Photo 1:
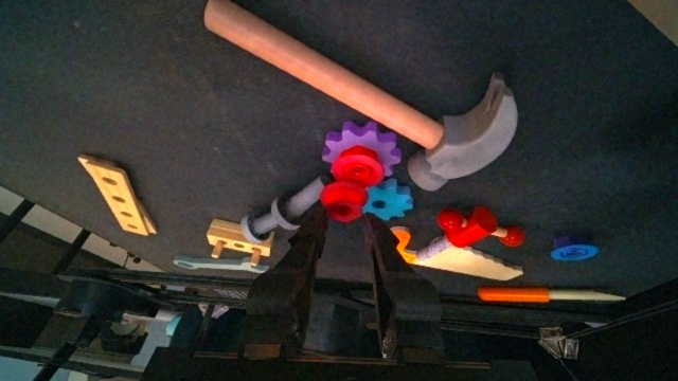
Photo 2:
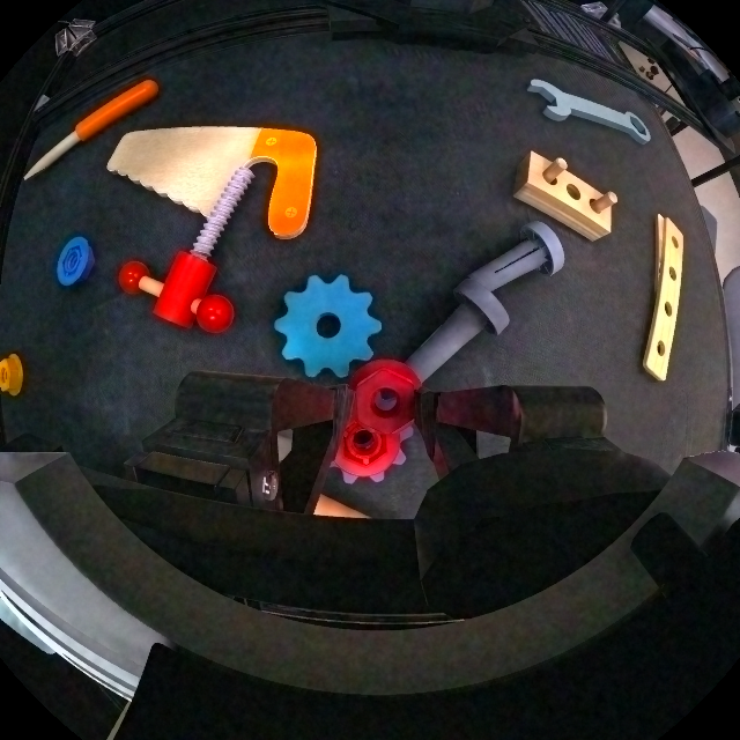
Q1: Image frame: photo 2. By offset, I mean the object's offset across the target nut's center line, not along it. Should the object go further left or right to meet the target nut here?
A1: left

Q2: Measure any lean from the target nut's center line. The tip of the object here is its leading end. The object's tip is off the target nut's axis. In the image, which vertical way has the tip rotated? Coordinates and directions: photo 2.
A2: Up

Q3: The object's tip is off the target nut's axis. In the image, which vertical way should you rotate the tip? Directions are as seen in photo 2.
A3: Down

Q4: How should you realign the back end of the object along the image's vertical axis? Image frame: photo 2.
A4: Tilt it up

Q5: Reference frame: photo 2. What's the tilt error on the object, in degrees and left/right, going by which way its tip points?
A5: 6° right

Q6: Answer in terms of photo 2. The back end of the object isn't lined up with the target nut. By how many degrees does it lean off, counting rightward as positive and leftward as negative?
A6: -6°

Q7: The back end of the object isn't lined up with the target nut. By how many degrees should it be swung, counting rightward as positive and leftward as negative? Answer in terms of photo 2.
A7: +6°

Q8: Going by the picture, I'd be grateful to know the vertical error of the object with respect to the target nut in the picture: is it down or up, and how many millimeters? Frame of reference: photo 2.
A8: Up, 21.7 mm
